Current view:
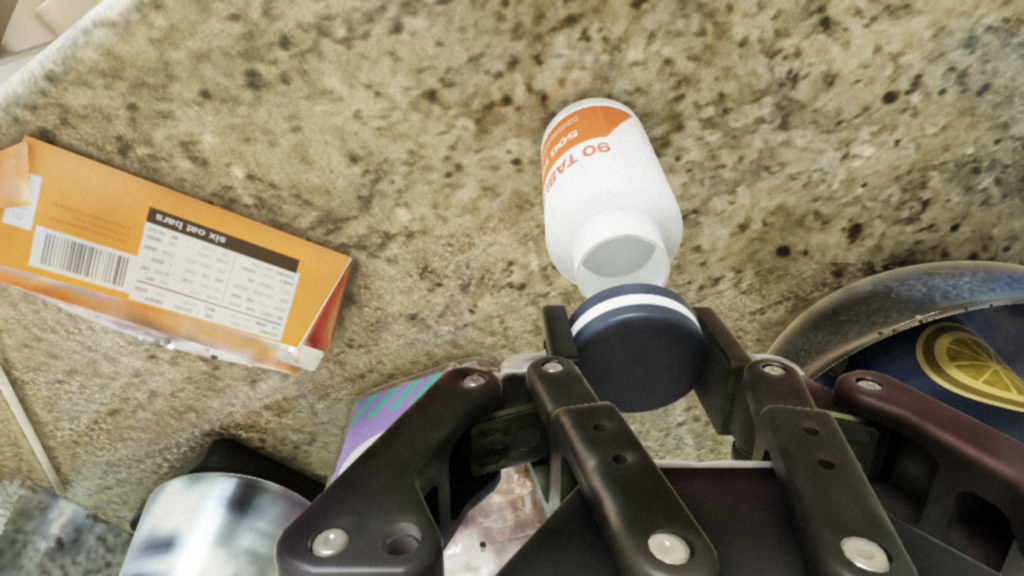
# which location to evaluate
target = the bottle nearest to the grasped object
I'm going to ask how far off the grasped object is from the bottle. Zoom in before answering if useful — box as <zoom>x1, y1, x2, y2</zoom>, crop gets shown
<zoom>530, 190, 760, 420</zoom>
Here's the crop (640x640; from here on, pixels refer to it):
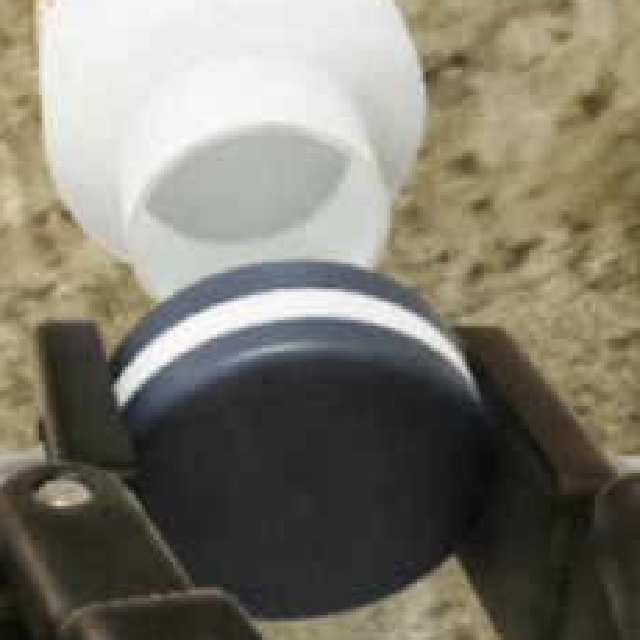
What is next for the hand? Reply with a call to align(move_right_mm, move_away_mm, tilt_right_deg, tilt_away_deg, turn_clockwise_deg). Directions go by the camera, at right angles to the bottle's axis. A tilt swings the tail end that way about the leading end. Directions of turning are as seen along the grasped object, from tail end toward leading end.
align(2.1, -2.7, 0, 1, 0)
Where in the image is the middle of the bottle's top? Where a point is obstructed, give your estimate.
[257, 233]
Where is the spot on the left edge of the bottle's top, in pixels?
[130, 261]
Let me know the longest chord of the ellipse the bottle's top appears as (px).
262
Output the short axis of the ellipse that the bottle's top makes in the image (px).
202
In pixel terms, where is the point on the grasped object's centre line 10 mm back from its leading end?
[292, 467]
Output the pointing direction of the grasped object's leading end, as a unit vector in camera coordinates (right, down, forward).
[0.02, -0.60, 0.80]
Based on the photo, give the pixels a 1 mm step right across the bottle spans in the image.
8.4
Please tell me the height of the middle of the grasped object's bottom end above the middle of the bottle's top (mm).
26.8
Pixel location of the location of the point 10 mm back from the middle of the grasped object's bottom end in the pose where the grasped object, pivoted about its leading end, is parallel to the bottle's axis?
[292, 468]
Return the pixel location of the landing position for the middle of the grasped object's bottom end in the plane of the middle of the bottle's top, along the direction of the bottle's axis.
[244, 254]
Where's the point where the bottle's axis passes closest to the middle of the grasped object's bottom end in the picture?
[292, 380]
